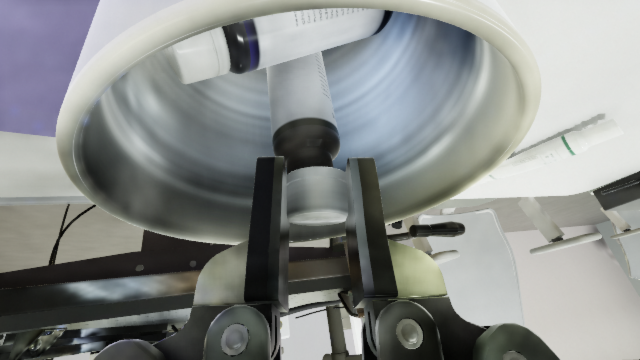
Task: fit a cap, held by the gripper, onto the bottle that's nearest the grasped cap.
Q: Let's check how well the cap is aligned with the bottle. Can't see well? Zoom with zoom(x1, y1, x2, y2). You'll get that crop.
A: zoom(270, 130, 380, 240)
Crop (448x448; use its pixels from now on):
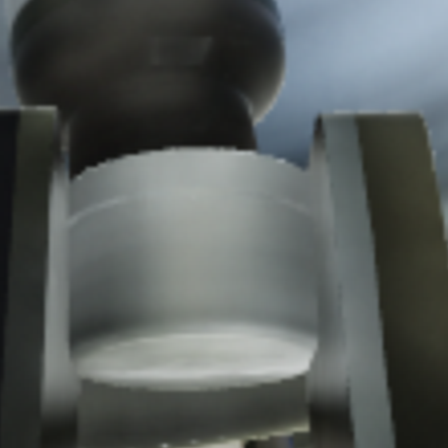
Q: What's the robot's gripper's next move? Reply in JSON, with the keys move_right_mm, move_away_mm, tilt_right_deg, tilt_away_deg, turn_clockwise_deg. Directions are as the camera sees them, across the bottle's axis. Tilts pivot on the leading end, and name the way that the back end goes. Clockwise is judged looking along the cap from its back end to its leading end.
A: {"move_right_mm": -1.8, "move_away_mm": 1.7, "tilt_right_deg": 7, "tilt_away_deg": -5, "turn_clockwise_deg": 0}
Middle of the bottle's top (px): (165, 175)
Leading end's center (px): (191, 200)
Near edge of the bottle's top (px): (157, 127)
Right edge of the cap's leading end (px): (323, 194)
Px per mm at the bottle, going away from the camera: 5.6
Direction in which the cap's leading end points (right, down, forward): [-0.03, -0.93, 0.36]
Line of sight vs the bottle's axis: 62°
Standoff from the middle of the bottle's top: 3 mm
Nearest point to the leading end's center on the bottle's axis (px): (171, 212)
